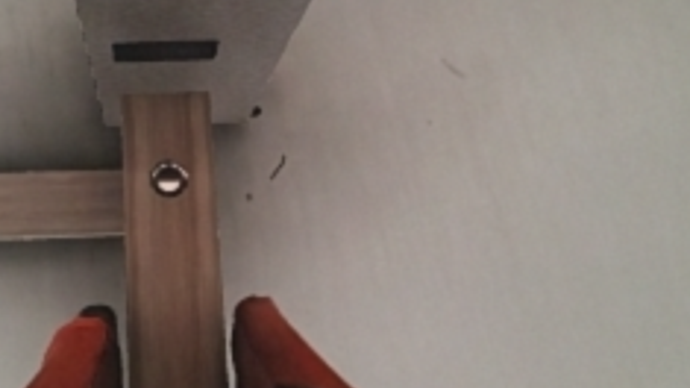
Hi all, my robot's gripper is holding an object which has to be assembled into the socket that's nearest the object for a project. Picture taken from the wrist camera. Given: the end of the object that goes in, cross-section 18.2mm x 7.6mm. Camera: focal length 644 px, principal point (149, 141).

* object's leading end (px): (164, 98)
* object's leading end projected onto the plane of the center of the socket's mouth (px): (163, 57)
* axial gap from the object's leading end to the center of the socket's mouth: 9 mm
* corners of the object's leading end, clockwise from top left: (120, 93), (209, 90), (206, 102), (122, 105)
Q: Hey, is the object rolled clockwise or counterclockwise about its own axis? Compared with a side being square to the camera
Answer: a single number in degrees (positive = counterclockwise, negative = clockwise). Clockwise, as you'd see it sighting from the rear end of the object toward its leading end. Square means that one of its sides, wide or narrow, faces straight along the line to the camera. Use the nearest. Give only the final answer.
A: -2.3
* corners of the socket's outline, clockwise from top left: (111, 42), (220, 39), (214, 59), (114, 62)
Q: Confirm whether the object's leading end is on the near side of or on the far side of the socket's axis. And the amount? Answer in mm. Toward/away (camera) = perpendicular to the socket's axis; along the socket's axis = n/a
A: far side, 3 mm
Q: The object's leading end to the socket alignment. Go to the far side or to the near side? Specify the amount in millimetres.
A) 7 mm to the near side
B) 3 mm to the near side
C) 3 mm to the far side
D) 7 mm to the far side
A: B
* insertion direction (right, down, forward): [-0.03, -0.97, 0.24]
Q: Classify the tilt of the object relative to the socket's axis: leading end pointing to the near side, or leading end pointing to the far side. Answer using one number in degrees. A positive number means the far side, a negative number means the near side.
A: 1.7
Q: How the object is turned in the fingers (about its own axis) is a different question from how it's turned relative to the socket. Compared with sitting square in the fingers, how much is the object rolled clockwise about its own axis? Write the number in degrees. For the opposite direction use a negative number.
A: 1.7
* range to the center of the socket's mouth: 13.5 cm
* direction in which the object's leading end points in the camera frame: [-0.04, -0.96, 0.27]
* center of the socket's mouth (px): (165, 51)
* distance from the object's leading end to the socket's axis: 3 mm
